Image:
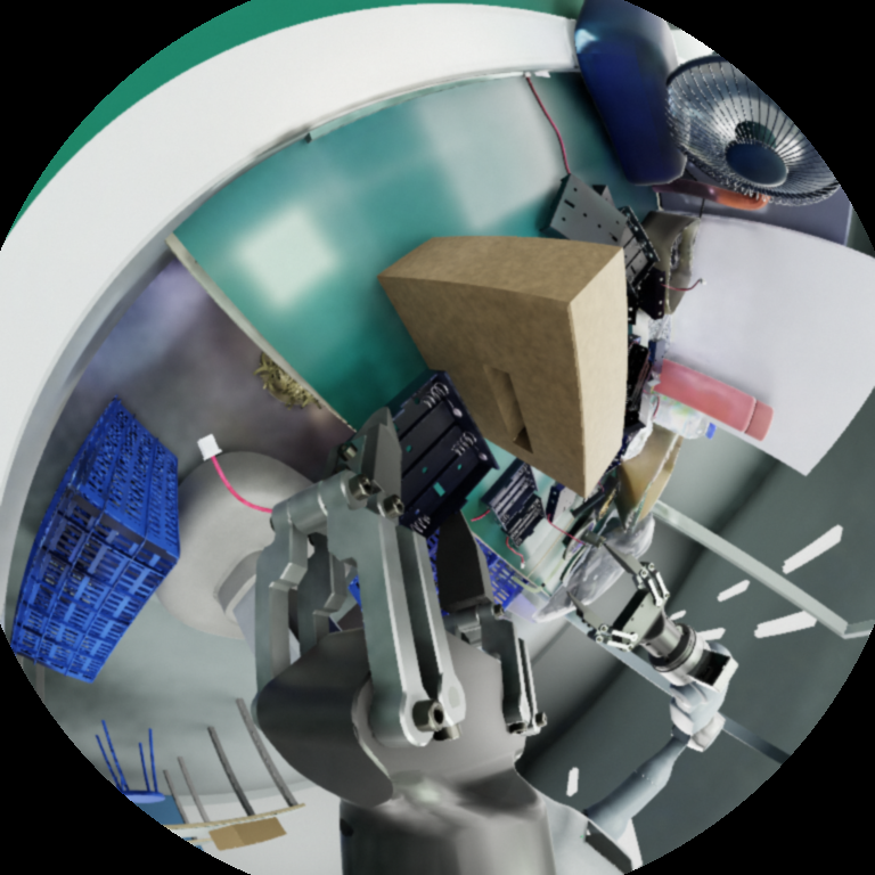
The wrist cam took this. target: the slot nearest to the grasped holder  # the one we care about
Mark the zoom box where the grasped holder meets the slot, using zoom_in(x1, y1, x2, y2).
zoom_in(320, 250, 620, 550)
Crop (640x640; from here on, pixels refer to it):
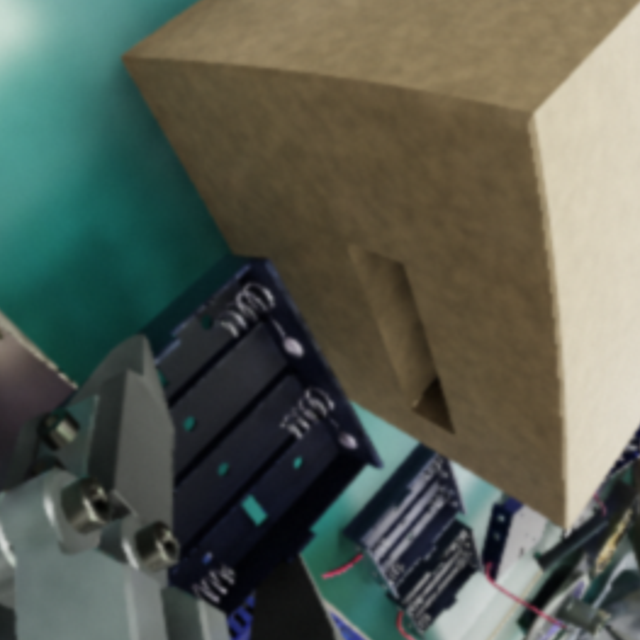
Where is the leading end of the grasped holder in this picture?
(313, 364)
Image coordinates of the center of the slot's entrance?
(407, 348)
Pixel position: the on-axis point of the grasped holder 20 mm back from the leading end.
(254, 425)
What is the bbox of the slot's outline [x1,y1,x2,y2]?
[343, 240, 455, 435]
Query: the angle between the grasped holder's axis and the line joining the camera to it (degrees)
67
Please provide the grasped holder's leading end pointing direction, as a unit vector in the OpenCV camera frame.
[0.67, -0.68, 0.30]
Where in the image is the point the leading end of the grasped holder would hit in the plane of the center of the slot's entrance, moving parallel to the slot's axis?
(366, 309)
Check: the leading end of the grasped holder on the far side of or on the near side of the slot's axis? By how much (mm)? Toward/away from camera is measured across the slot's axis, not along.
1.0 mm to the near side
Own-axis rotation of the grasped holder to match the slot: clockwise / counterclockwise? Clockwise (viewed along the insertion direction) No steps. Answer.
clockwise
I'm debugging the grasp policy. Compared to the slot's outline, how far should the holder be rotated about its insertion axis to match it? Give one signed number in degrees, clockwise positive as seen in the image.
13°
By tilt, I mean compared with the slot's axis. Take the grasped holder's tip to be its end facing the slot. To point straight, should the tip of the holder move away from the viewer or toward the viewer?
toward
